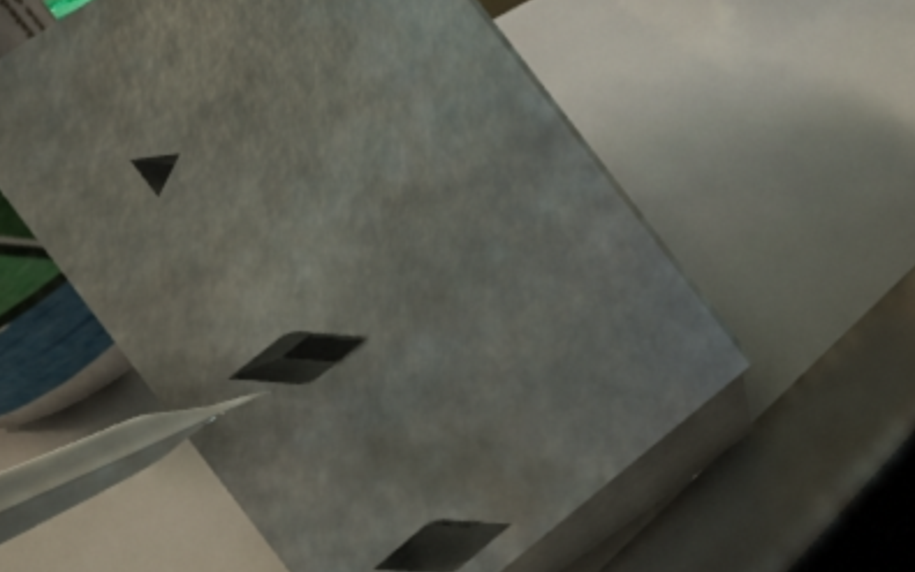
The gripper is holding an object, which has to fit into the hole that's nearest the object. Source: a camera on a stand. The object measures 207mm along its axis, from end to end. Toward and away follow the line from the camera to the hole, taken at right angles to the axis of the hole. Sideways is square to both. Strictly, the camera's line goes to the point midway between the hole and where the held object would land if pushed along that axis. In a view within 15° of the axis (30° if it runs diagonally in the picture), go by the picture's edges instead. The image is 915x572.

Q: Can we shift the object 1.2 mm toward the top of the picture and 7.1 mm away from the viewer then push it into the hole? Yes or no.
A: No. That move goes the wrong way. Shift the object 1.2 mm toward the top of the picture and 7.1 mm toward the viewer. Then push it straight in.
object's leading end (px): x=203, y=412
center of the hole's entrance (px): x=299, y=357
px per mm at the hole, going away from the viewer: 9.9
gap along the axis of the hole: 5.8 mm
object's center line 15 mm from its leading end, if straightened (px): x=79, y=468
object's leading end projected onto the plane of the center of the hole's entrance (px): x=238, y=396
